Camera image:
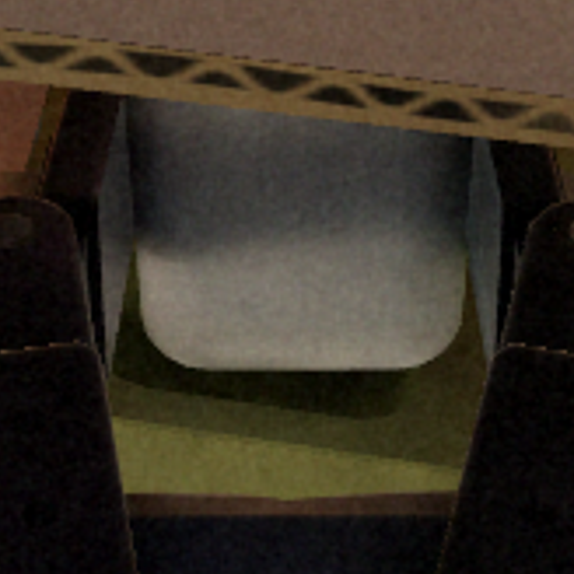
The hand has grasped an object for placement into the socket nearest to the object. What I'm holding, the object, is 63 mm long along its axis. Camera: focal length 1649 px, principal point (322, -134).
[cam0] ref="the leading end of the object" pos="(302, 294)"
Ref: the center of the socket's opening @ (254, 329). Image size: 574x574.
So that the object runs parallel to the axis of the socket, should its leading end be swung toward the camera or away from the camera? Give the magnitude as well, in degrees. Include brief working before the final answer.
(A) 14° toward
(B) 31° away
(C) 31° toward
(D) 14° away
If it were straight, the object would be seen about 54° from end-on
It's seen about 40° from end-on
Its tail end leans 54 - 40 = 14° toward the camera, so its leading end points away from the camera
So: A
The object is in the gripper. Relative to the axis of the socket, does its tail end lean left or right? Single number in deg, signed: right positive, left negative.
-9
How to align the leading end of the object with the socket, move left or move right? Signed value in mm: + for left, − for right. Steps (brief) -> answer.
Leading end at (302, 294), socket at (254, 329)
Gap along the axis ≈ 7.8 mm
Pushed straight in, it lands at (290, 344)
Its miss has a component of 38.3 px right
Scale that way ≈ 7.99 px/mm
Offset = 38.3 / 7.99 = 4.8 mm
So: 4.8
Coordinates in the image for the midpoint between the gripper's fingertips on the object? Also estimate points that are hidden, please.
(303, 100)
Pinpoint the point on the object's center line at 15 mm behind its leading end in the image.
(301, 209)
